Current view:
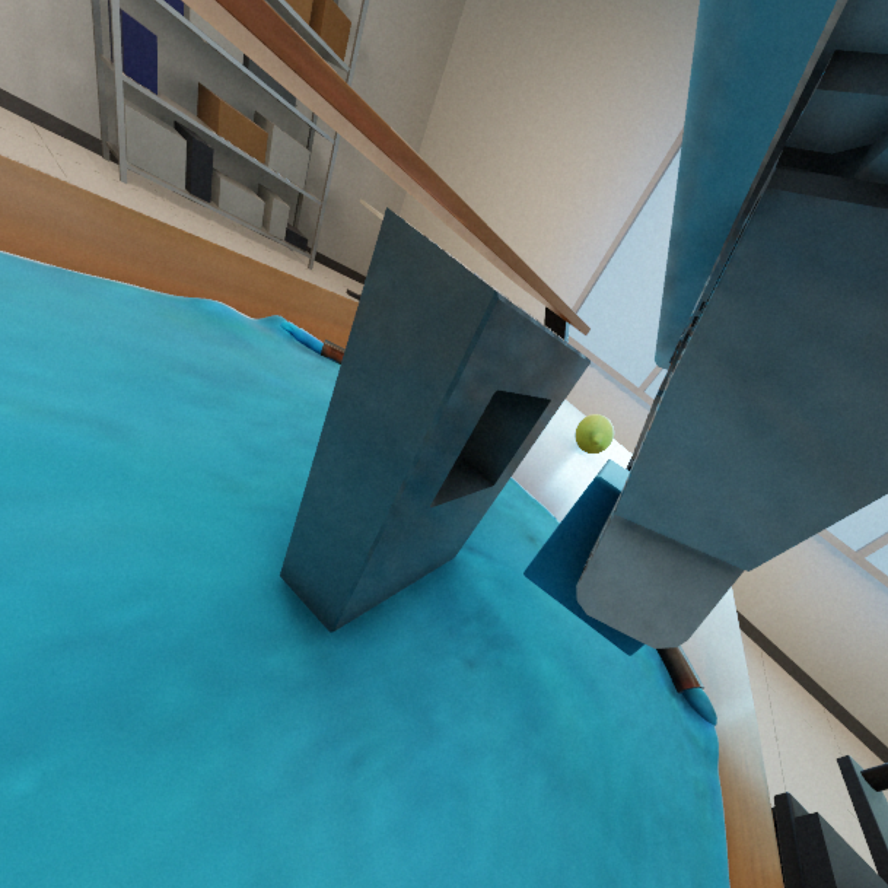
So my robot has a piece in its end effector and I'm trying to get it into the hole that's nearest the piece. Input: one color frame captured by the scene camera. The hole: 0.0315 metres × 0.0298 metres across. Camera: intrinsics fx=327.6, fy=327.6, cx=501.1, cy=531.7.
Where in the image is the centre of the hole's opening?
(494, 450)

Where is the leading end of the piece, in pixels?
(568, 511)

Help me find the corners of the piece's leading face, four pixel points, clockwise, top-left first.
(609, 457), (596, 475), (520, 575), (551, 534)

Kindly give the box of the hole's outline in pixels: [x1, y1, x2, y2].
[428, 389, 551, 508]

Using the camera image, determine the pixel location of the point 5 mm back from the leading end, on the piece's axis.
(585, 524)

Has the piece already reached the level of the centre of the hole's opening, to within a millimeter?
No

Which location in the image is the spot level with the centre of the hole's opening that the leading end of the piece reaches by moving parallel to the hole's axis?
(498, 450)

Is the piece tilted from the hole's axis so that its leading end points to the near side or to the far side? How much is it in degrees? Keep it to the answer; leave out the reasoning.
Near side, 3°

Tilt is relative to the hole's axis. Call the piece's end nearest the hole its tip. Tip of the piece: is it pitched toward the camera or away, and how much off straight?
Toward, 3°

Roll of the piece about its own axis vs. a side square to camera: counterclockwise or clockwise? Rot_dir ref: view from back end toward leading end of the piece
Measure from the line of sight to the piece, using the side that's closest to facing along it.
Counterclockwise

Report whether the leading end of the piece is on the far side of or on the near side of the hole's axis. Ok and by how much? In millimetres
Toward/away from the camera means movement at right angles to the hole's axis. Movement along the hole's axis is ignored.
Far side, 2.3 mm

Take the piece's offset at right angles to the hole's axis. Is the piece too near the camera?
No

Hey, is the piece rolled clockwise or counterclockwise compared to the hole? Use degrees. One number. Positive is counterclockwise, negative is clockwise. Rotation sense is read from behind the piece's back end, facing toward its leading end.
-2

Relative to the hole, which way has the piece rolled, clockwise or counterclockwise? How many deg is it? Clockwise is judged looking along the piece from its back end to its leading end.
Clockwise, 2°

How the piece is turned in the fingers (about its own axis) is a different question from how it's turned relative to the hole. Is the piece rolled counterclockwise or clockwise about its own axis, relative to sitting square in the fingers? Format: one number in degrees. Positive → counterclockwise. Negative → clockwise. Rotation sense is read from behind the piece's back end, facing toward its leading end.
-2

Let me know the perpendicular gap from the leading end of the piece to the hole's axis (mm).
2.4 mm
